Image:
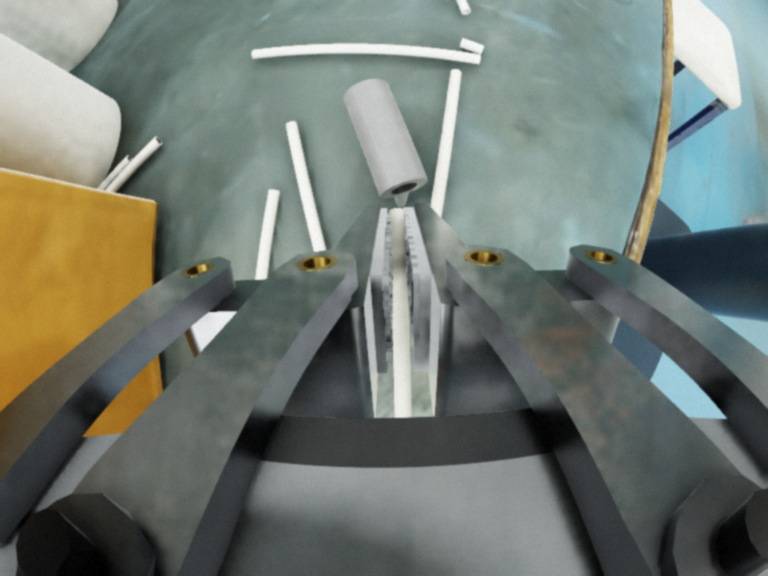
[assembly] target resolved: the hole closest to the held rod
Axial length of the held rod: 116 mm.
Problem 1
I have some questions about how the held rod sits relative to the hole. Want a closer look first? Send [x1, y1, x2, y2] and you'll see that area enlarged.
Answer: [320, 160, 470, 310]
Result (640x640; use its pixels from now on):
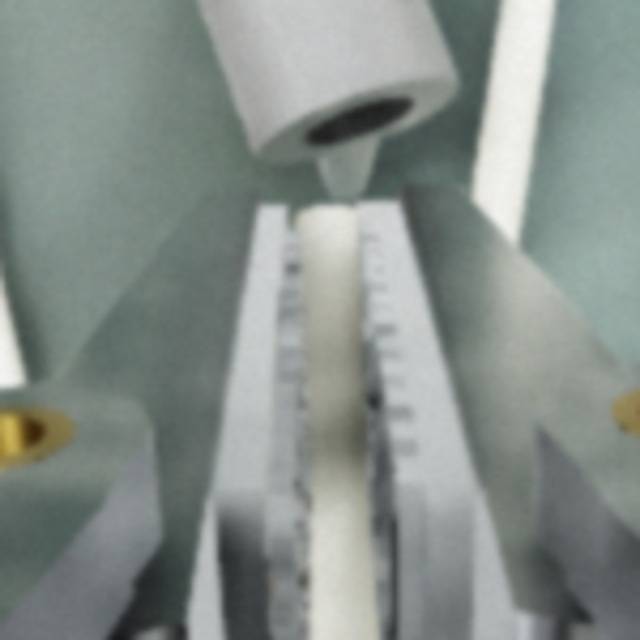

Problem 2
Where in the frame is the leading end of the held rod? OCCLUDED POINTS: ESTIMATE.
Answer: (329, 216)

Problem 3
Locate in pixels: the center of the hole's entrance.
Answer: (358, 122)

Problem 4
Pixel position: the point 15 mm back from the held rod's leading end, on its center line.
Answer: (336, 405)

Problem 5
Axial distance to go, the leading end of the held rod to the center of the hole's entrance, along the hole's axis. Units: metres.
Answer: 0.0069 m

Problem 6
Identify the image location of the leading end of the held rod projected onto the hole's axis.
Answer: (387, 201)

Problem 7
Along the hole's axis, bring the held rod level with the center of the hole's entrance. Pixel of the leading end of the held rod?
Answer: (300, 135)

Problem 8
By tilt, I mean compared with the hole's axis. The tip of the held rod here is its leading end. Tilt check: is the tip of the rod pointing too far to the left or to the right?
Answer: right

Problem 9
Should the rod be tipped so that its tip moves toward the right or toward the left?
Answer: Its tip should move toward the left.

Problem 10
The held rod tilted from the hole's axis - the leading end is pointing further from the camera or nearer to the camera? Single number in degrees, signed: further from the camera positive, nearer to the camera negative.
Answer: 10

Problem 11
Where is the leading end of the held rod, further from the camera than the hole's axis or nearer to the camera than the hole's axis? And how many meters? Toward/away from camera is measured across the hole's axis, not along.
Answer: 0.0023 m nearer

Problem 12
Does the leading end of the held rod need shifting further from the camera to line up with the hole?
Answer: yes

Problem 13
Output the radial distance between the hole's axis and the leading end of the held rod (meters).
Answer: 0.0053
